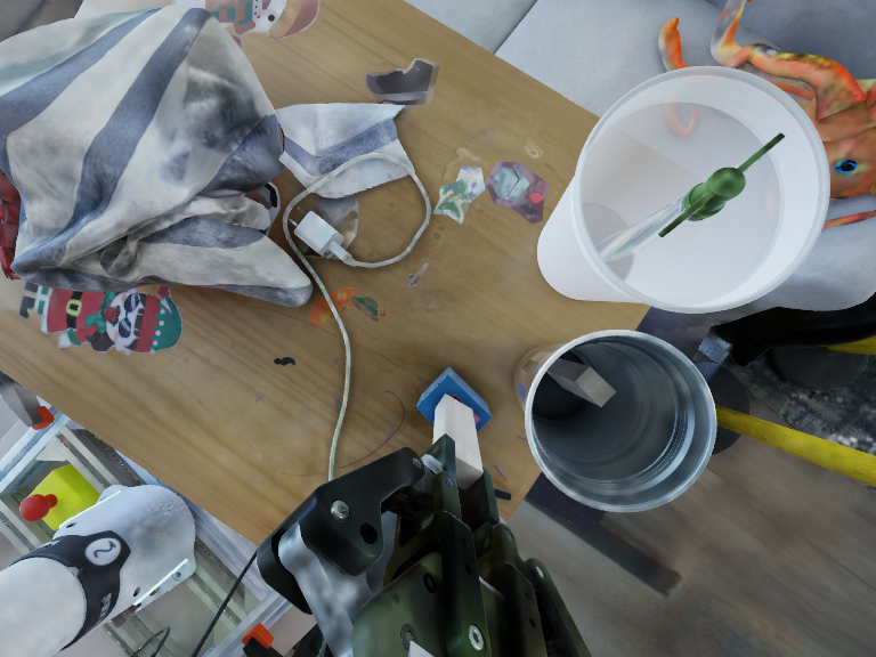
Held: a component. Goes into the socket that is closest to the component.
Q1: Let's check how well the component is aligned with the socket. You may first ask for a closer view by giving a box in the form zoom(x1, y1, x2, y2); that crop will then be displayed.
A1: zoom(390, 350, 520, 480)
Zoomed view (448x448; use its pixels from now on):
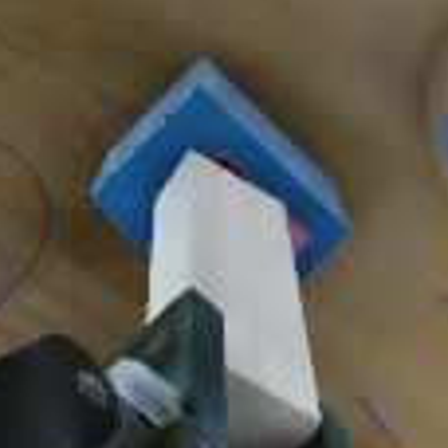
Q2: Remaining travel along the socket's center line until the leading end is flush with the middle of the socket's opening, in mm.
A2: Hard to tell at this size: roughly 0 to 9 mm. A closer look would help.
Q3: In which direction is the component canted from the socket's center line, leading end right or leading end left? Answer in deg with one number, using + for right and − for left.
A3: -2
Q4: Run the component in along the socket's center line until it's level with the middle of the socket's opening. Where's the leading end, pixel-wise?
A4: (219, 197)
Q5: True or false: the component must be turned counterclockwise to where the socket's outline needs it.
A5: False
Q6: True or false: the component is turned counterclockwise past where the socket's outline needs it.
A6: True
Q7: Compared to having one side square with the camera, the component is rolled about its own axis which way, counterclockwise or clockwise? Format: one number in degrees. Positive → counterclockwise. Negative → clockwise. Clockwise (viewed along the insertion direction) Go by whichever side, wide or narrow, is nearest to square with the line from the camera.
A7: -35
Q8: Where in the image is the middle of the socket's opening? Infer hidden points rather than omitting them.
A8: (238, 221)
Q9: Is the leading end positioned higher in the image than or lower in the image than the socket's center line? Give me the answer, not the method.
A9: higher
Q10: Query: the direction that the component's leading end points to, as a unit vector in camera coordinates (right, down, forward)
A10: [0.02, -0.22, 0.98]
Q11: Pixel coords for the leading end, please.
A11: (219, 202)
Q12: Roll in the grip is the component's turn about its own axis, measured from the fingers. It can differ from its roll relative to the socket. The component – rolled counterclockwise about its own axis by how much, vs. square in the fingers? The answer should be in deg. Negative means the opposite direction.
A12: +13
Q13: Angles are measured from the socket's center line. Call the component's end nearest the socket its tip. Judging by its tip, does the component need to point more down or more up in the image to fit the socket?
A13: down
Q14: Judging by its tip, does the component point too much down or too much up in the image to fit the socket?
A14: up
